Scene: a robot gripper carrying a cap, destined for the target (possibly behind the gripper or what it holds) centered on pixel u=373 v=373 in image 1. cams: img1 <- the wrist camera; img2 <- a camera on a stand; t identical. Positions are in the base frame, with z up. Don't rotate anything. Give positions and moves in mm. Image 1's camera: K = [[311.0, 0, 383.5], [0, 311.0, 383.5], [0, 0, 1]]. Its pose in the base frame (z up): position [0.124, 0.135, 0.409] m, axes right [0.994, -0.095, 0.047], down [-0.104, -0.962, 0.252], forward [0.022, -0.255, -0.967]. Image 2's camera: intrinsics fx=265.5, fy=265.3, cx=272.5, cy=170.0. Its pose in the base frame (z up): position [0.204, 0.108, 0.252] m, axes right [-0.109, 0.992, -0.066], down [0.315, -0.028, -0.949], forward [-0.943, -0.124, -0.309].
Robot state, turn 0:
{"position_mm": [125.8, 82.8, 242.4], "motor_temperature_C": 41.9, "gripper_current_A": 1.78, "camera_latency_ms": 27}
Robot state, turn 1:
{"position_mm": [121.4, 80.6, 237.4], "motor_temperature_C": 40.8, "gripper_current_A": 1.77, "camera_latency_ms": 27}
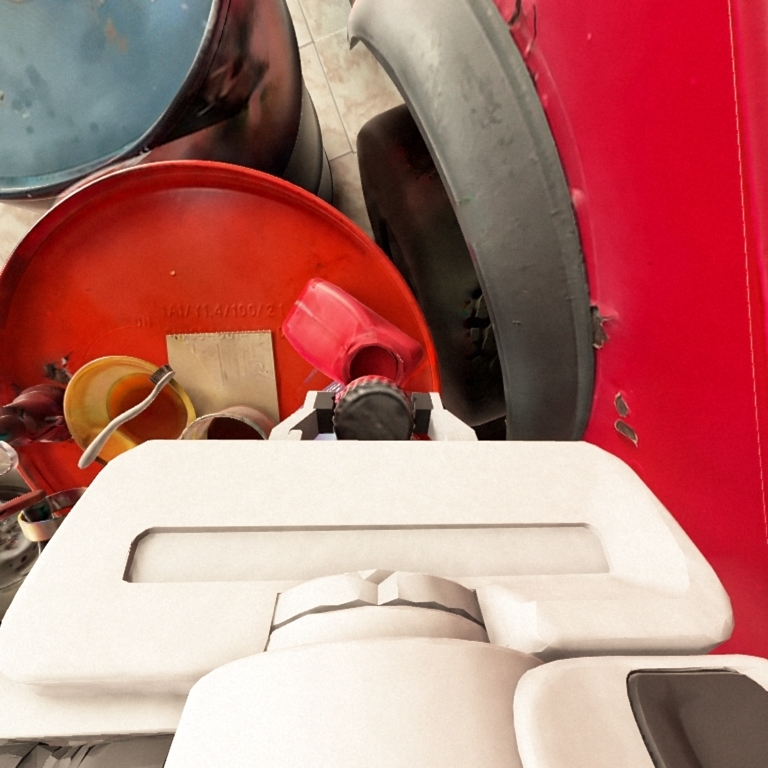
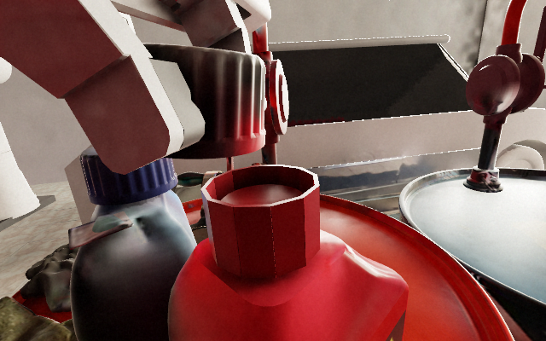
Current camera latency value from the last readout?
27 ms
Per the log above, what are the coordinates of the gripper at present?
[121.4, 80.6, 237.4]
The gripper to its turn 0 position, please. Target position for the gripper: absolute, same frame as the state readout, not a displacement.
[125.8, 82.8, 242.4]
